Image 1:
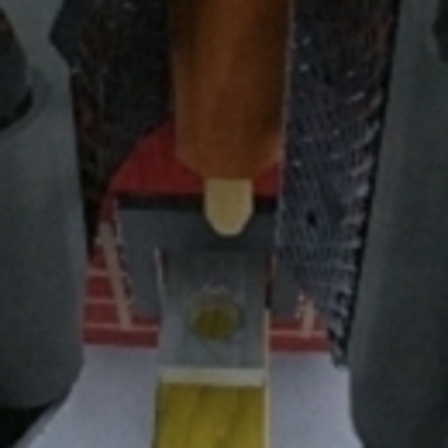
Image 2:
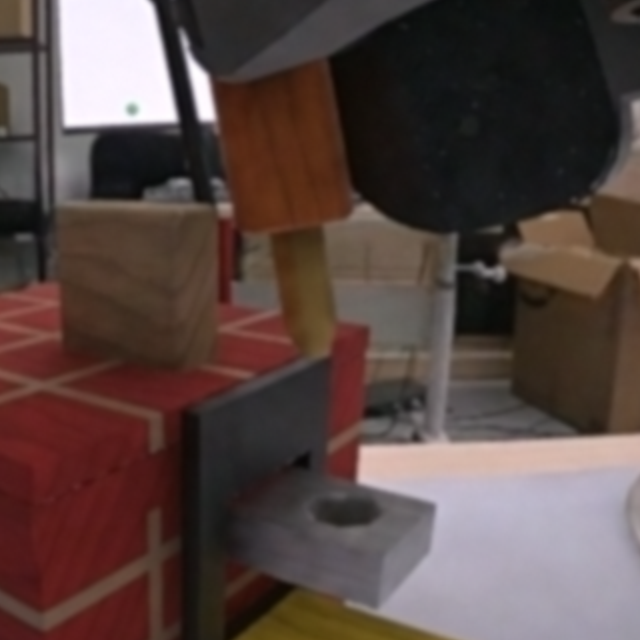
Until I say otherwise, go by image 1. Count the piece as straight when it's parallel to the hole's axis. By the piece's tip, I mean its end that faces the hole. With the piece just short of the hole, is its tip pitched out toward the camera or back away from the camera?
Out toward the camera

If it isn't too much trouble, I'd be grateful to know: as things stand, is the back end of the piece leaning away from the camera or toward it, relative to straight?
Away

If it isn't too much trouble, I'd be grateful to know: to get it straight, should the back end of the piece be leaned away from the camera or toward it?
Toward

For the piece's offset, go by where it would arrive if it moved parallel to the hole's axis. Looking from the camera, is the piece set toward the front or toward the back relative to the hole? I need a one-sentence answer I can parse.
It is set toward the back.

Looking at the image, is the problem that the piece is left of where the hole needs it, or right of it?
It's right of it.

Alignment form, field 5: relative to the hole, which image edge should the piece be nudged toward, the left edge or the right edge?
Left edge
